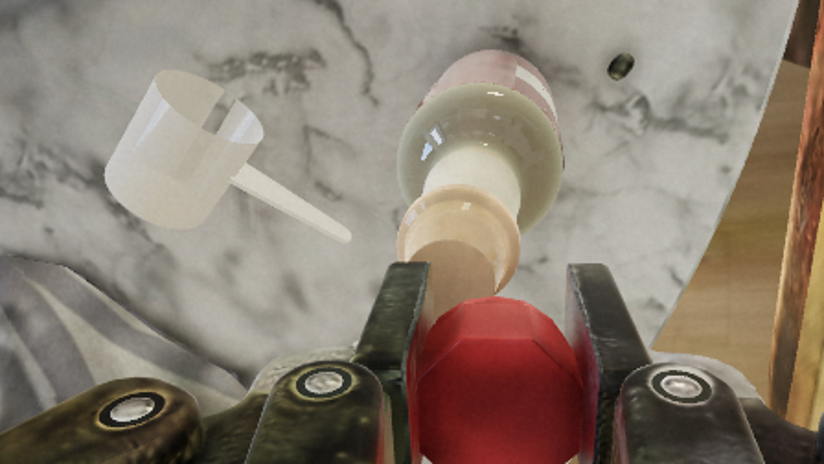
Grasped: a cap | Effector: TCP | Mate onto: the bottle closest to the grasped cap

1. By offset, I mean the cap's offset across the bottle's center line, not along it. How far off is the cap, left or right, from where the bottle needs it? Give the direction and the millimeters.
10 mm right
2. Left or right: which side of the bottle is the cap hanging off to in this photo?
right
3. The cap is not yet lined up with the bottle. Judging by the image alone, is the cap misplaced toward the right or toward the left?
Toward the right
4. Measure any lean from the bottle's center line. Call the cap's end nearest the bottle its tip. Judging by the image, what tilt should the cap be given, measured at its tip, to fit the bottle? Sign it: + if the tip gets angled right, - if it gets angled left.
3°
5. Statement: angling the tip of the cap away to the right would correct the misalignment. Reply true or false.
true
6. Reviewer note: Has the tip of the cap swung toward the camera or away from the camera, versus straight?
The tip has swung 5° away from the camera.
